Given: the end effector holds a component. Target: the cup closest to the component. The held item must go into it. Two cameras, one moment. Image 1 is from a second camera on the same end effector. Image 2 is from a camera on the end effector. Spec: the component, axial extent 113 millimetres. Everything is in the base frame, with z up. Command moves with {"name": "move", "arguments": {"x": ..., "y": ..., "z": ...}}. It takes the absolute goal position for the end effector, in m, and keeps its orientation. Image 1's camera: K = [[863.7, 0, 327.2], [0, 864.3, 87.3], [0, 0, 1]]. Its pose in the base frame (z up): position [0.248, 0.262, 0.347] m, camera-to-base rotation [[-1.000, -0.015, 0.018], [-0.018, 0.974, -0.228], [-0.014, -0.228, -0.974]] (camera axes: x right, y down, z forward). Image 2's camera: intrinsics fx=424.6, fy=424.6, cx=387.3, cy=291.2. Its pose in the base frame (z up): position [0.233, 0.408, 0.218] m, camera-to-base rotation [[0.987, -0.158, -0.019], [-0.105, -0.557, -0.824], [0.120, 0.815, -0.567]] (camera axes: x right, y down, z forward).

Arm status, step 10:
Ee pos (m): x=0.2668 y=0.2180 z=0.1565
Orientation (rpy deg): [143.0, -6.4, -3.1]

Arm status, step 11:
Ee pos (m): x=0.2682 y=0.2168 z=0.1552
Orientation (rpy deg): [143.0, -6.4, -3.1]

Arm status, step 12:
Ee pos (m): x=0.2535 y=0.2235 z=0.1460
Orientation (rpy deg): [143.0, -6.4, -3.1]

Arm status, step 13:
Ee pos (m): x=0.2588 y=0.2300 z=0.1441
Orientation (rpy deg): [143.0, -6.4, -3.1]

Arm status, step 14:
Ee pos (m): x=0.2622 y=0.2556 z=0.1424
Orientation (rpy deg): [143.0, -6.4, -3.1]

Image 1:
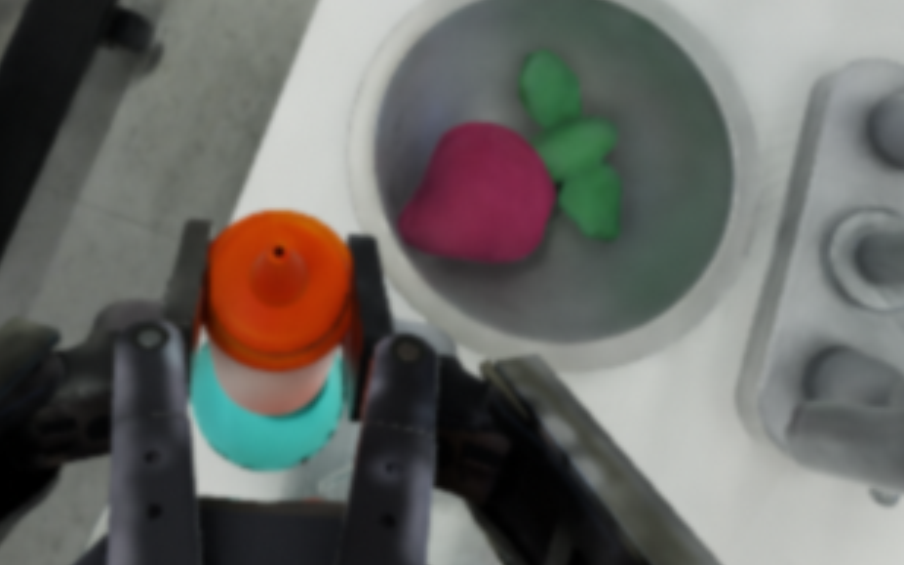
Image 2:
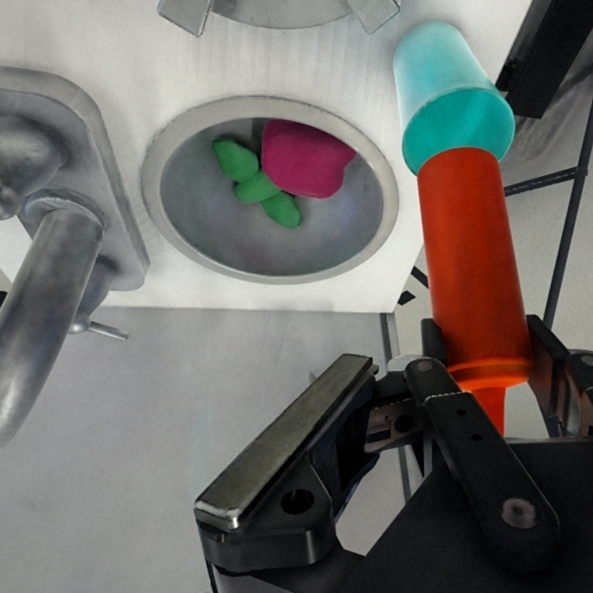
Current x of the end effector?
0.2622 m
